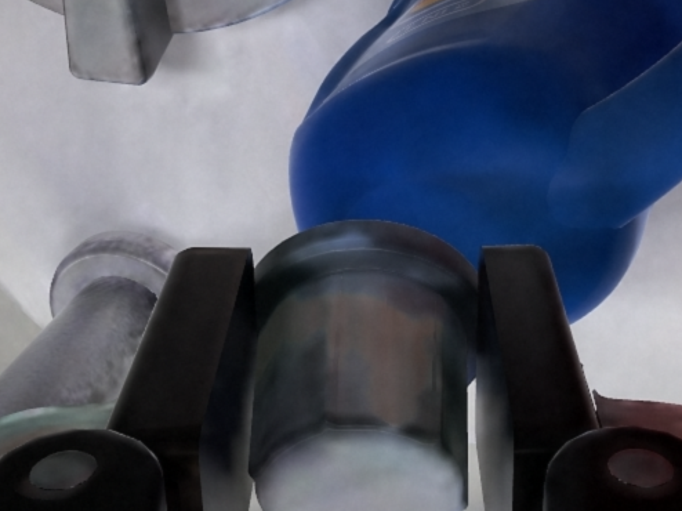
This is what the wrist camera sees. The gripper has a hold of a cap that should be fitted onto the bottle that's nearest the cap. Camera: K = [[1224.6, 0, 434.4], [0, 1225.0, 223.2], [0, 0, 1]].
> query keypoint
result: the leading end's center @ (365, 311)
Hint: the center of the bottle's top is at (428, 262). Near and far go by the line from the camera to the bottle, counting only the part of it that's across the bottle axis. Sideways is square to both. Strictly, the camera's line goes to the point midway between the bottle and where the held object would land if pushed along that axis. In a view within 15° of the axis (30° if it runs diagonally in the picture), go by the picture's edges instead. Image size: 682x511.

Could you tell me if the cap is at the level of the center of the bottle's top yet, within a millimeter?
no
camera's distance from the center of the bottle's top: 15.4 cm
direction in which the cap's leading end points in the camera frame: [-0.02, -0.64, 0.77]
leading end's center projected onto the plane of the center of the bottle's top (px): (431, 205)
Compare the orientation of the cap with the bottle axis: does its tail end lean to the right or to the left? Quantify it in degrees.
right, 20°
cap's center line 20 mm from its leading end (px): (360, 461)
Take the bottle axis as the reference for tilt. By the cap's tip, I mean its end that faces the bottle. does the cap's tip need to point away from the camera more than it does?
yes
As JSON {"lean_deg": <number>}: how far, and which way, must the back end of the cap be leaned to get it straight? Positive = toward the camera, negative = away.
{"lean_deg": 2}
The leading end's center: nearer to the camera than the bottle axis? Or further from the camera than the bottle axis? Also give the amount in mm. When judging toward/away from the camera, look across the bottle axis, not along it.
nearer, 7.6 mm
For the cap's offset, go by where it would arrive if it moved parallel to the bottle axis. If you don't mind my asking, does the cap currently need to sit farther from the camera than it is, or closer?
farther
